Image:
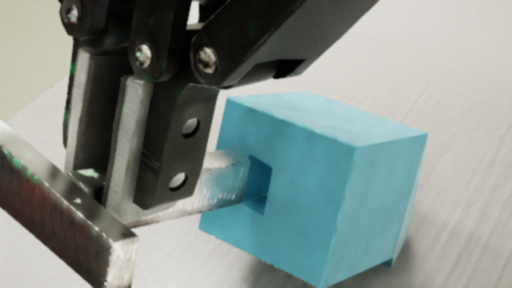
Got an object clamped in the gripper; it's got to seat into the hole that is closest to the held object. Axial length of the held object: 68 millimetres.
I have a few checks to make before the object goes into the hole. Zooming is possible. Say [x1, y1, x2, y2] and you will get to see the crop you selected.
[180, 110, 310, 240]
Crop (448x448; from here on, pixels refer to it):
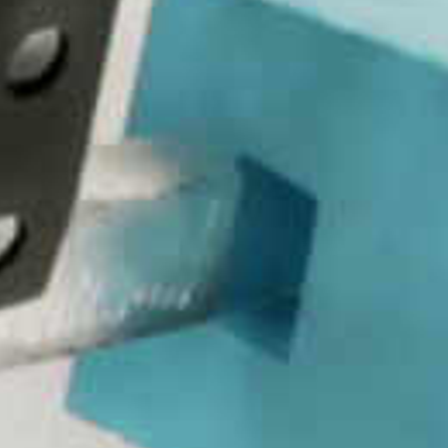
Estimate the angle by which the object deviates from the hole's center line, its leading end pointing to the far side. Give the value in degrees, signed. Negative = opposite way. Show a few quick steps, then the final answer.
Leading end at (199,224)
10 mm back along its center line: (116,239)
If it were straight, that would be at (126,239)
The difference has a component of 10.1 px to the far side
At about 9.78 px/mm, that's 10.1 / 9.78 = 1.0 mm
Its tail end leans asin(1.0 / 10) = 6° that way, so its leading end points to the near side
=> -6
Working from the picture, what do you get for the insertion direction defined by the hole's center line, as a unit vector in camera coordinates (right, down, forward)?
[0.57, -0.09, 0.82]
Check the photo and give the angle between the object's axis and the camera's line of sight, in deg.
43°
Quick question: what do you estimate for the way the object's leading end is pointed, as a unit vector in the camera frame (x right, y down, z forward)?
[0.65, -0.09, 0.75]
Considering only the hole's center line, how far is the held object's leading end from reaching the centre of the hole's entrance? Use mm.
7.1 mm
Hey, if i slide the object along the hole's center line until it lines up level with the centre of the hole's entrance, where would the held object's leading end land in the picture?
(248,214)
